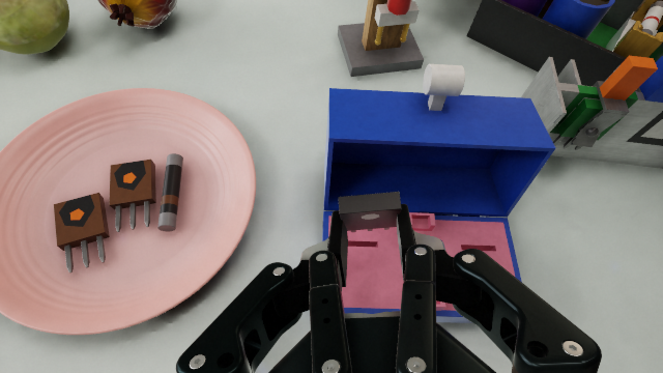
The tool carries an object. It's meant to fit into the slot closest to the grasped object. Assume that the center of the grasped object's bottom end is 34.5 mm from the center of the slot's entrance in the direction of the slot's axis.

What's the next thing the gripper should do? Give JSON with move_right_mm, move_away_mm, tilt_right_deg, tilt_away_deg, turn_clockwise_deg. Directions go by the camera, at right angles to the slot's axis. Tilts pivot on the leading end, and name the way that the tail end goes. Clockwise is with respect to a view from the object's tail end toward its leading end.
{"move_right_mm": -3.2, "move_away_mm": 3.4, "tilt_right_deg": 5, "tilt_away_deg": 11, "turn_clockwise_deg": 4}
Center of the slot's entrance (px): (359, 243)
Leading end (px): (369, 230)
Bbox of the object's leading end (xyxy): [352, 227, 387, 233]
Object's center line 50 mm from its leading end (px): (369, 205)
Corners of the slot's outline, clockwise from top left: (342, 240), (377, 241), (377, 247), (342, 246)
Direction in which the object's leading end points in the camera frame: [0.10, 0.35, 0.93]
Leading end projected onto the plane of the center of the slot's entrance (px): (362, 249)
